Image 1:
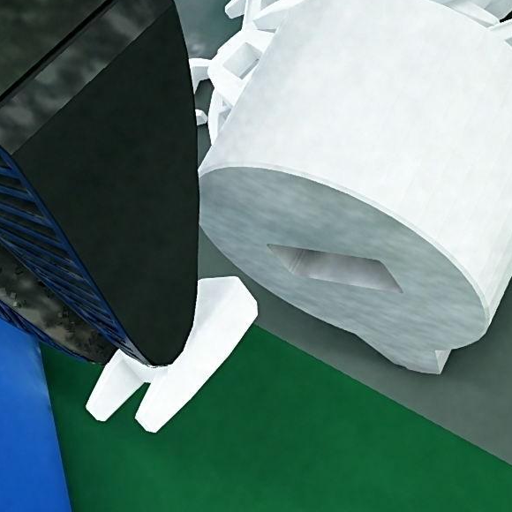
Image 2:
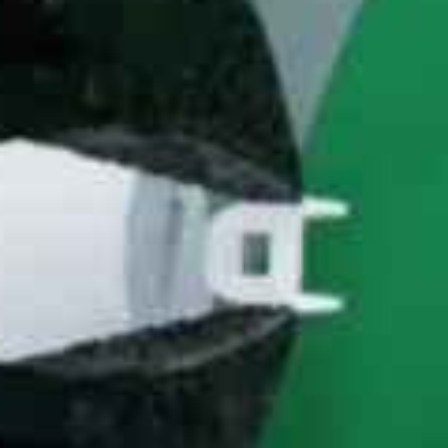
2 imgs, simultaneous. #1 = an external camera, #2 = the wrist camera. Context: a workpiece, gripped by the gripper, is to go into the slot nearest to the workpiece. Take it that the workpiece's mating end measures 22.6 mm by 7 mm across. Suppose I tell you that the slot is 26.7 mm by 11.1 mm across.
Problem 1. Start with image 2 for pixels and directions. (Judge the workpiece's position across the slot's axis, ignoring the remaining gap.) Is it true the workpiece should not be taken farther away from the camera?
No

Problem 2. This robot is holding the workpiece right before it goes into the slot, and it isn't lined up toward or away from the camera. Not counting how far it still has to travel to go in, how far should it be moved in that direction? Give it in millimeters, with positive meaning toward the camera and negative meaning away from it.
-16 mm

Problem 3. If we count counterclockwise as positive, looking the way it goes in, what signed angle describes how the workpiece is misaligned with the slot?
18°
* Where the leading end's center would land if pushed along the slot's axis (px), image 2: (146, 251)
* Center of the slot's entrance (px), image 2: (170, 249)
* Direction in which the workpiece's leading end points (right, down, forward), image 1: [0.62, -0.70, 0.36]
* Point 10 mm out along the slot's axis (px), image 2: (210, 250)
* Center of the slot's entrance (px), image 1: (333, 267)

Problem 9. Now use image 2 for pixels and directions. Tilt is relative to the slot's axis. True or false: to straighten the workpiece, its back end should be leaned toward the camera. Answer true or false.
false
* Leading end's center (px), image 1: (230, 290)
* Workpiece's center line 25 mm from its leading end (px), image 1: (133, 392)
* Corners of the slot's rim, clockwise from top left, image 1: (264, 242), (381, 260), (405, 294), (291, 274)
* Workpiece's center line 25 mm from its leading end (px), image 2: (315, 255)
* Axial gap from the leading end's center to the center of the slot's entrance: 15 mm
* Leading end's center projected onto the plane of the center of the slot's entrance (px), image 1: (269, 217)
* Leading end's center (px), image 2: (213, 253)
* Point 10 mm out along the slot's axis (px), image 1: (309, 314)

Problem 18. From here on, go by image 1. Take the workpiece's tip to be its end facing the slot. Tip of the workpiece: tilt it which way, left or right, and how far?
14° to the left
